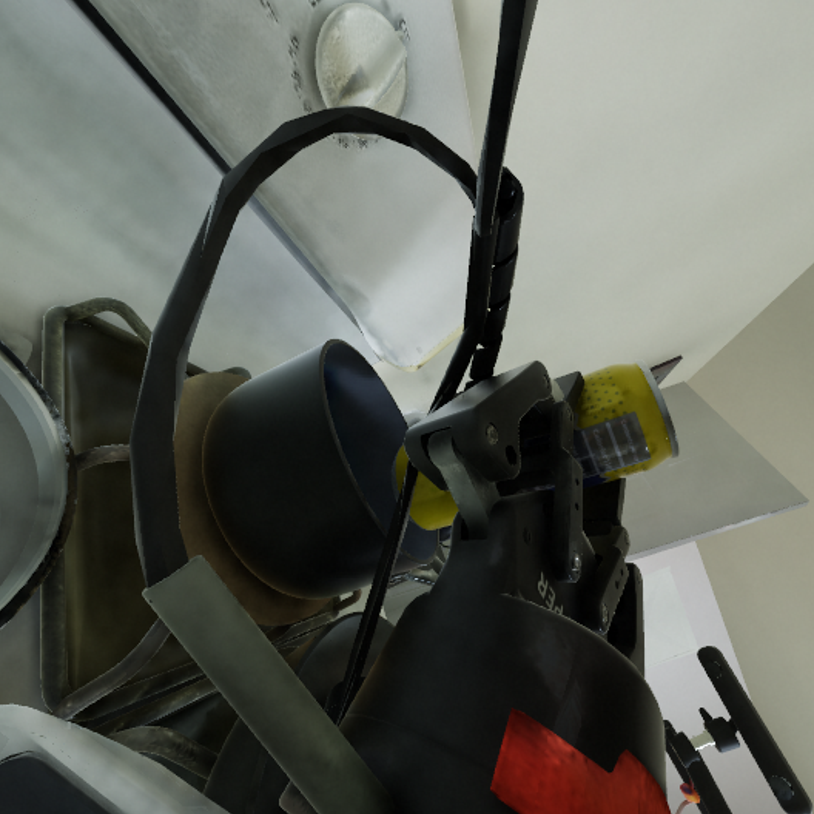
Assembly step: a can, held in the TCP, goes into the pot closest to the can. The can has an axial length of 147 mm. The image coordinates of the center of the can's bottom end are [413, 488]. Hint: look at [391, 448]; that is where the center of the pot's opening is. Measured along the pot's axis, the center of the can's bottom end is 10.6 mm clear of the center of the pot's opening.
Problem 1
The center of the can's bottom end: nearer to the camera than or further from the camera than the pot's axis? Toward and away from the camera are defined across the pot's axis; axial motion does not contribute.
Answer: Nearer
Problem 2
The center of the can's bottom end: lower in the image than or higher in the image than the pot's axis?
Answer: Lower
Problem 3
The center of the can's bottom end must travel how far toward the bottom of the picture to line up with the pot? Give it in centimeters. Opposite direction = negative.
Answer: -3.0
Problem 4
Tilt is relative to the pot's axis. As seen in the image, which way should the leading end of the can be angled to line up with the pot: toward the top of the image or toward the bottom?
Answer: bottom
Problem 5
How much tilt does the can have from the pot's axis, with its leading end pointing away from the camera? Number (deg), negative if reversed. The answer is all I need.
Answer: 15
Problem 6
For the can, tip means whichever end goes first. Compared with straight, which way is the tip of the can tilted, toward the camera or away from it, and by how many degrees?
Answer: Away from the camera, 15°
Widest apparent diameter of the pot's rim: 235 px
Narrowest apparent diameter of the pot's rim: 69 px
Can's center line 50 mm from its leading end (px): [483, 464]
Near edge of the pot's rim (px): [345, 457]
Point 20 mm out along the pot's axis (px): [416, 437]
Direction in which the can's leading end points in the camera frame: [-0.88, 0.33, 0.35]
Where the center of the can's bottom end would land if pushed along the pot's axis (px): [398, 494]
